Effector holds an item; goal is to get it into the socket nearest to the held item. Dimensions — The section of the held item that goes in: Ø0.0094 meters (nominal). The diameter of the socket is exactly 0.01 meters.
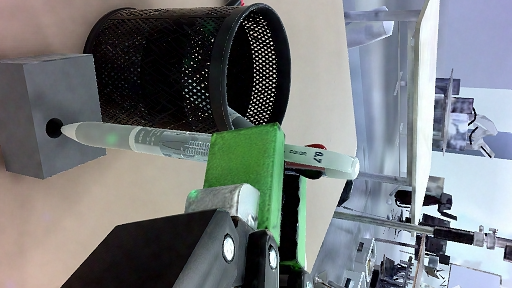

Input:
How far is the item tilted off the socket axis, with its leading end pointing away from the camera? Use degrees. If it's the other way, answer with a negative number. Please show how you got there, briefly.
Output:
If it were straight, the item would be seen about 39° from end-on
It's seen about 34° from end-on
Its back end leans 39 - 34 = 5° nearer to the camera, so its leading end points further from the camera
=> 5
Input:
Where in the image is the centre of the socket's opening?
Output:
(54, 128)
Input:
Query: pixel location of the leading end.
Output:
(63, 129)
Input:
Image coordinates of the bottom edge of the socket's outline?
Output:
(53, 138)
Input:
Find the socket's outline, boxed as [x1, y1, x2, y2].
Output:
[45, 117, 63, 138]
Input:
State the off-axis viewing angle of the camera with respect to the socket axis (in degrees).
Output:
38°
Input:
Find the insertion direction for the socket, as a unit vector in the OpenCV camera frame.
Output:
[-0.88, -0.12, 0.45]
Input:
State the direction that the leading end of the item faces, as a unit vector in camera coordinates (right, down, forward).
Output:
[-0.84, -0.10, 0.53]
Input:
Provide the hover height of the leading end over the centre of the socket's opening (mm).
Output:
6.5 mm
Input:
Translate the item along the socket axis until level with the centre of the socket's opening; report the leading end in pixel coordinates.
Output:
(54, 128)
